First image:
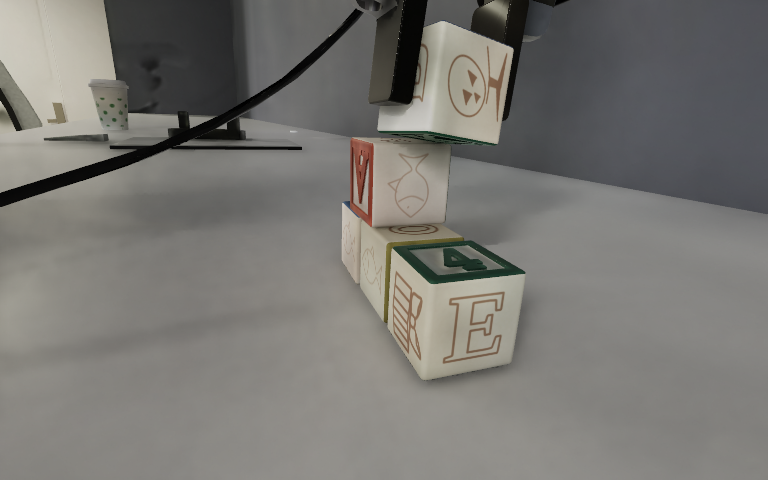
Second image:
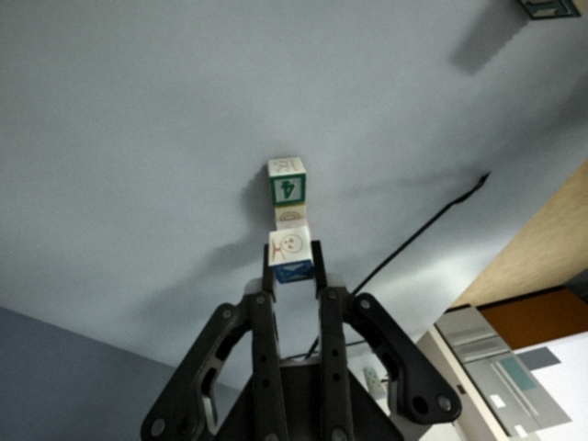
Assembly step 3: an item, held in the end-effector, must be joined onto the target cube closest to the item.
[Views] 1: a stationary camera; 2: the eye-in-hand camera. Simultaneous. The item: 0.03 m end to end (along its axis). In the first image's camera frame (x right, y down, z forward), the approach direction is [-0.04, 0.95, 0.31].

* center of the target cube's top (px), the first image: [418, 233]
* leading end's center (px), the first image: [435, 139]
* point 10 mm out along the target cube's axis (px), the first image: [420, 205]
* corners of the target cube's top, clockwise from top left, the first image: [371, 229], [445, 224], [466, 236], [386, 242]
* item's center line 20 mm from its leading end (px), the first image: [444, 76]
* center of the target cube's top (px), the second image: [290, 213]
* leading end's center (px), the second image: [291, 239]
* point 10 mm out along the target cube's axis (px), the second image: [292, 220]
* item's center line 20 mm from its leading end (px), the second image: [293, 260]
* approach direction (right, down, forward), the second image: [-0.17, -0.66, 0.73]
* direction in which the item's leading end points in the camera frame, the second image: [-0.06, -0.73, 0.68]
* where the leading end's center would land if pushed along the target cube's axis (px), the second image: [286, 214]
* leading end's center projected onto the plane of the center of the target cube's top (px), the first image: [428, 232]
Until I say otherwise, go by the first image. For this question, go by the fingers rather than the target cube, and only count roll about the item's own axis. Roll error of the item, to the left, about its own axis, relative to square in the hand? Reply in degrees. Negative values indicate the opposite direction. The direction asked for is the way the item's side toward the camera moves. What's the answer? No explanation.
-11
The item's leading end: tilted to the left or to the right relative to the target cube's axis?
left
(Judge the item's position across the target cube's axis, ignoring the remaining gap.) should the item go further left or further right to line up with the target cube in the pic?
further left
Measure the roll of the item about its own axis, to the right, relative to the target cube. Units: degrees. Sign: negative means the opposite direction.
12
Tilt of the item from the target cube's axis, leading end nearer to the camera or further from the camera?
nearer
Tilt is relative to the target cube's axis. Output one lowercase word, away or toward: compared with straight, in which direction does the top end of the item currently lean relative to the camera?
away
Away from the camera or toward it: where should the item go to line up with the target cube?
Toward it
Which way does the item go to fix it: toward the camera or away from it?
Toward the camera, 2.0 mm.
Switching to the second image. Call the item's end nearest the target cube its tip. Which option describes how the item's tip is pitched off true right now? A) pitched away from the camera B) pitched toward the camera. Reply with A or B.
B
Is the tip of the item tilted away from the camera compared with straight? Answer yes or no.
no
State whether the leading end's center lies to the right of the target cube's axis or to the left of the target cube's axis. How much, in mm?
4.0 mm left
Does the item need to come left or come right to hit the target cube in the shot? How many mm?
Right, 4.0 mm
